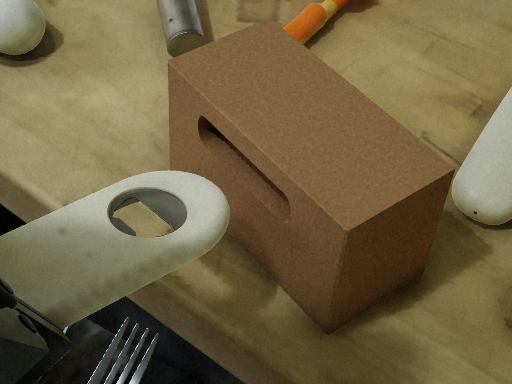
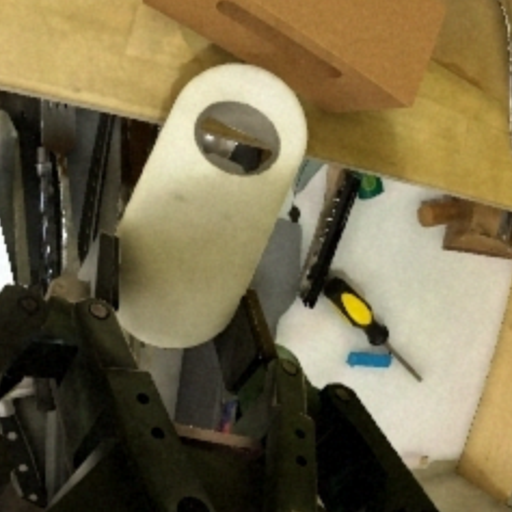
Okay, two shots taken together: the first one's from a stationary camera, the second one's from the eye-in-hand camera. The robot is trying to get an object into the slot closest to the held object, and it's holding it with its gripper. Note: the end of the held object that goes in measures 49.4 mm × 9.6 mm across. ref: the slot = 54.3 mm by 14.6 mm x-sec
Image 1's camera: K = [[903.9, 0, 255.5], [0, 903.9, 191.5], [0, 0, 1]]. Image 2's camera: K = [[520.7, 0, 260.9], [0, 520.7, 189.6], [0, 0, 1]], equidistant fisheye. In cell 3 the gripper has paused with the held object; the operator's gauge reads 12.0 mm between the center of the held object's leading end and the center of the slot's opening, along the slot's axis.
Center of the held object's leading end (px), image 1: (216, 188)
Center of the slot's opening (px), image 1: (242, 168)
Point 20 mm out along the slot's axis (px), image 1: (195, 192)
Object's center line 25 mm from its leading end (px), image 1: (155, 219)
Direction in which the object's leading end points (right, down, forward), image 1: [0.79, -0.41, 0.45]
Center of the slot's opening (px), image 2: (280, 41)
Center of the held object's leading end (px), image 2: (266, 71)
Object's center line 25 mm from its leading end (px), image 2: (238, 133)
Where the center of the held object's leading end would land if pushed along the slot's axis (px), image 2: (279, 43)
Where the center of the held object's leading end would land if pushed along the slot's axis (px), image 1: (243, 174)
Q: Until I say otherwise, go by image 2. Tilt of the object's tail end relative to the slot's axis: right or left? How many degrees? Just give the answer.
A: 0°
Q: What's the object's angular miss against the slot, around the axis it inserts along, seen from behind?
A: 14 degrees counterclockwise
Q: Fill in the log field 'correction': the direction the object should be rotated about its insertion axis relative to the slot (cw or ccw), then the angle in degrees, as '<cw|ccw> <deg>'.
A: cw 14
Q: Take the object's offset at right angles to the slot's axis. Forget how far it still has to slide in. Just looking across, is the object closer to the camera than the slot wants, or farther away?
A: farther away
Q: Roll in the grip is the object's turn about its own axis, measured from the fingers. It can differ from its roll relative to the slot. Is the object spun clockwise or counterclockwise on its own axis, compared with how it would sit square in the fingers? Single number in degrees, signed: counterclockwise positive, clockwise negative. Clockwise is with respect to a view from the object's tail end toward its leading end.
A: +13
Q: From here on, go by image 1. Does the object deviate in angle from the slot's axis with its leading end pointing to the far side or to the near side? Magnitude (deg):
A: 0°
